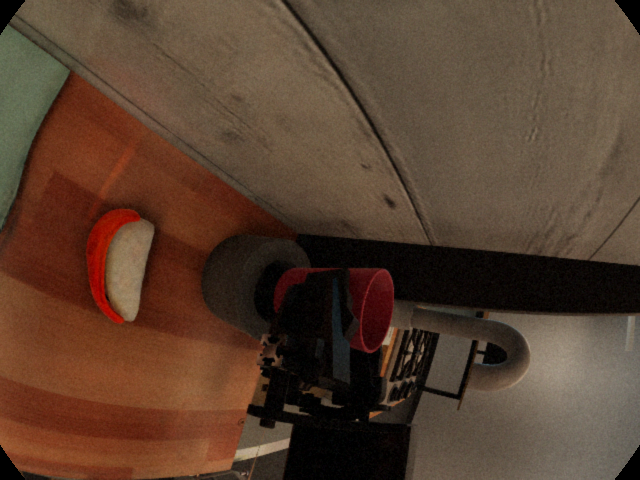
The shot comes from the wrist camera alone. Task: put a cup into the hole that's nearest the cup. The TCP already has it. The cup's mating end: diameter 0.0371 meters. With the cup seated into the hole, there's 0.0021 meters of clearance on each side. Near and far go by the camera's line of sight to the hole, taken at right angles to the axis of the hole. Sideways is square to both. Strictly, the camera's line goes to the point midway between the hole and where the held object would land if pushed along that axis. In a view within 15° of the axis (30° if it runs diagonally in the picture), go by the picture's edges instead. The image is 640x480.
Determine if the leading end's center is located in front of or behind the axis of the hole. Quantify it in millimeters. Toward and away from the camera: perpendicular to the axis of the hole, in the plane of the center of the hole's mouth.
1.9 mm in front
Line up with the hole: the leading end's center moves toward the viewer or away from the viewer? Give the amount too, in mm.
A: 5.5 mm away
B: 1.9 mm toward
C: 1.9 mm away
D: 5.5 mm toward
C
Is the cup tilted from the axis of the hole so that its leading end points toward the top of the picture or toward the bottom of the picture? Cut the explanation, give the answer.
Down
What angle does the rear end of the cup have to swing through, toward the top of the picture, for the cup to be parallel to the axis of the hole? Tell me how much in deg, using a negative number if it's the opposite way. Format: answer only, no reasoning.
-4
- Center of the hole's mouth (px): x=279, y=291
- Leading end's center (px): x=292, y=296
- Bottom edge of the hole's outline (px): x=270, y=323
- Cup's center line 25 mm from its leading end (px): x=328, y=302
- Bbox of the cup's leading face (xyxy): [272, 267, 310, 323]
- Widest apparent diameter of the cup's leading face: 57 px
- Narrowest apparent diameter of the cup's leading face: 37 px
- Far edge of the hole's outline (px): x=299, y=297
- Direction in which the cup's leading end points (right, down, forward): [-0.82, -0.02, 0.58]
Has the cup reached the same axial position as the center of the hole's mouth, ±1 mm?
No
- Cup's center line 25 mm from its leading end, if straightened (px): x=327, y=305
